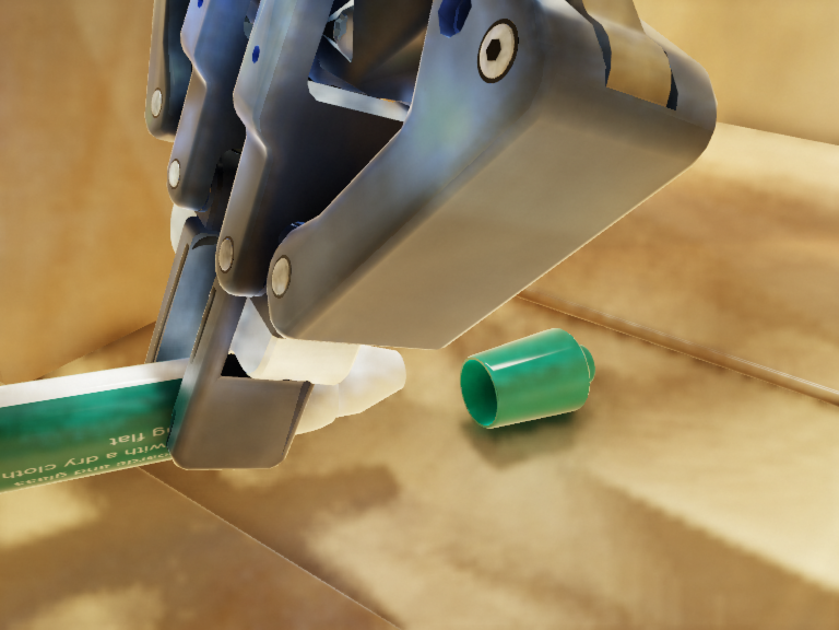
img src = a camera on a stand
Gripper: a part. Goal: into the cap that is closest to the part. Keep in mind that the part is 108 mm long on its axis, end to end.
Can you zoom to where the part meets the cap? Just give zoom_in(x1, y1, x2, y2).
zoom_in(300, 230, 550, 480)
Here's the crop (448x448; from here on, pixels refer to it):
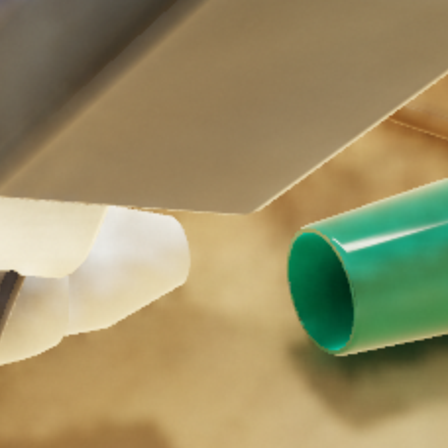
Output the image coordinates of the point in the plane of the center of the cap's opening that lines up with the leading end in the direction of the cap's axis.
[307, 217]
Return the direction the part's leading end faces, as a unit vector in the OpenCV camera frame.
[0.88, -0.13, 0.46]
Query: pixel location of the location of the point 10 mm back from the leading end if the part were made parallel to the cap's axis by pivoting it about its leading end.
[94, 270]
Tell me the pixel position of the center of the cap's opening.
[320, 291]
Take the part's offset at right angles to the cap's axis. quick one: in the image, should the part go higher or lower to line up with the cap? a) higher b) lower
b
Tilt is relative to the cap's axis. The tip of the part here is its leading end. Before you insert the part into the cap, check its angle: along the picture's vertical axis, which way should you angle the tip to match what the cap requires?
Up
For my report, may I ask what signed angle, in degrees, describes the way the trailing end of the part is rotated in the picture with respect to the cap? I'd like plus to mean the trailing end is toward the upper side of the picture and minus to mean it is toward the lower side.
+3.6°
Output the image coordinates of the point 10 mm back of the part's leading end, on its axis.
[94, 264]
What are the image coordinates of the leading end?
[173, 250]
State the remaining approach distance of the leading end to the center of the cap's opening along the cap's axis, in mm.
18.1 mm
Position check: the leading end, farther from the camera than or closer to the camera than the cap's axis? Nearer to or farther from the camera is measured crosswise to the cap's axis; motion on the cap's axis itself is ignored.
closer
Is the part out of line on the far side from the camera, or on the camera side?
On the camera side, 1.7 mm.
